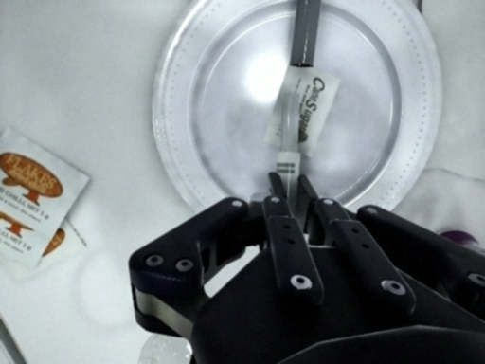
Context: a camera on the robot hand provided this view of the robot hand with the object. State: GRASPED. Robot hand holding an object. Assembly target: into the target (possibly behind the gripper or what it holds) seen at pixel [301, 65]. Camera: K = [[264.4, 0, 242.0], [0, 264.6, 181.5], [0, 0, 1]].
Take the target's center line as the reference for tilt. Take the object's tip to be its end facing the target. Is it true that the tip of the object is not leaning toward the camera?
Yes
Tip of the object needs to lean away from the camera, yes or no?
No
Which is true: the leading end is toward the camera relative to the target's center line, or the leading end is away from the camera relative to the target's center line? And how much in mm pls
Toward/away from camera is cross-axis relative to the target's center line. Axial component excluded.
Hard to tell from this view: probably between 17.0 mm toward and 0.0 mm. I'd look again from closer, or from another side.
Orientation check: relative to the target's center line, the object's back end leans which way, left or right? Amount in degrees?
Right, 3.7 degrees
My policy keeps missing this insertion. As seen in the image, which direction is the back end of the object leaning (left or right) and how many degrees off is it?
Right, 3.7 degrees
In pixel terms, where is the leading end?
[291, 94]
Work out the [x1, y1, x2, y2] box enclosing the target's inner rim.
[290, 63, 312, 67]
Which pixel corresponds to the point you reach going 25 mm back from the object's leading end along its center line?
[289, 135]
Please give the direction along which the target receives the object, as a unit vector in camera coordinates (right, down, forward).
[0.07, -0.96, -0.28]
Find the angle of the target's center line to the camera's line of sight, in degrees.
81.6 degrees
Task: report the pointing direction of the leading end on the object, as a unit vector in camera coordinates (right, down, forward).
[0.05, -1.00, -0.02]
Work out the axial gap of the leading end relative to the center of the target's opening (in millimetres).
17.7 mm
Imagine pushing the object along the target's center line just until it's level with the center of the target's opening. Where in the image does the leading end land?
[294, 64]
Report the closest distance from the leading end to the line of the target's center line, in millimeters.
5.4 mm
